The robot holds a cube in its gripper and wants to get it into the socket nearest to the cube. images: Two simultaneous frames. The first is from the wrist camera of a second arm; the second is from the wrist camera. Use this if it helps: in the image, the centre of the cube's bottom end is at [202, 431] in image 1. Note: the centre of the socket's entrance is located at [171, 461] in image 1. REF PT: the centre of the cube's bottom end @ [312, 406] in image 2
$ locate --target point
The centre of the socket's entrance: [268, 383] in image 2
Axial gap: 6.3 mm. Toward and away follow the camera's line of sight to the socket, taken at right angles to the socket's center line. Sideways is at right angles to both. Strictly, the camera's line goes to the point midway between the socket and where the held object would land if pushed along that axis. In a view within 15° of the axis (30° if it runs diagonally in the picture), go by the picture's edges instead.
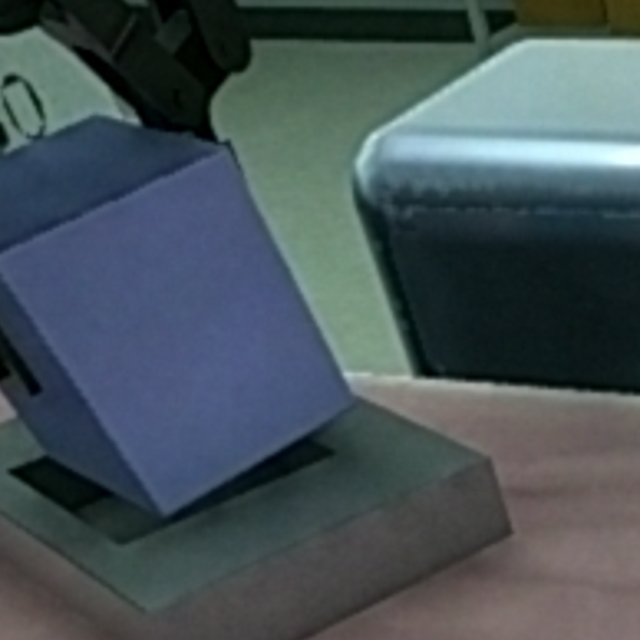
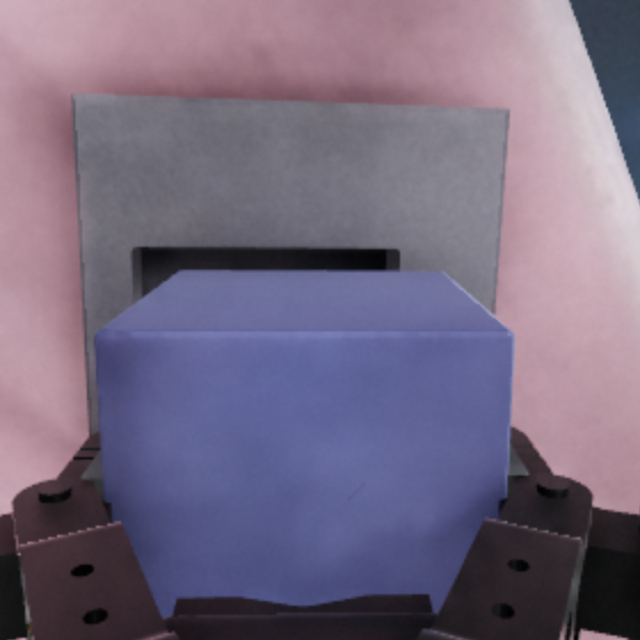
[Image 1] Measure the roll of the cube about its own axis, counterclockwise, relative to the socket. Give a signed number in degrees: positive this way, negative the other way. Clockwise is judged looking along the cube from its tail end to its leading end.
1
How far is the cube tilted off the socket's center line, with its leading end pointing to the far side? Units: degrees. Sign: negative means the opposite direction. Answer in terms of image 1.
0
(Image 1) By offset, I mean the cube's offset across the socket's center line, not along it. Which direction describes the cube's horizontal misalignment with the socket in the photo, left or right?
Right
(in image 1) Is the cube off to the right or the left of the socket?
It's off to the right.
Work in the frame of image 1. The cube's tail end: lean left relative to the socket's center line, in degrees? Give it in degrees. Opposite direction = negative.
7
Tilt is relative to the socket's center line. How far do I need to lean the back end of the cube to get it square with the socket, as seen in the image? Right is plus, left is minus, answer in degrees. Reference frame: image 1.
7°
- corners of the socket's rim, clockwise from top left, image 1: [4, 470], [214, 390], [338, 453], [120, 546]
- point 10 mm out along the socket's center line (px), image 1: [154, 428]
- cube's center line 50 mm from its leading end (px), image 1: [91, 251]
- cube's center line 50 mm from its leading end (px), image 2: [308, 493]
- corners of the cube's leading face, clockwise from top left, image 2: [177, 269], [445, 270], [436, 532], [186, 534]
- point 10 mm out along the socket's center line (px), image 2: [270, 396]
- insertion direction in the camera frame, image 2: [-0.14, -0.21, 0.97]
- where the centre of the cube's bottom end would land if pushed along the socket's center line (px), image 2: [309, 397]
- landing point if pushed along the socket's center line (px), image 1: [212, 452]
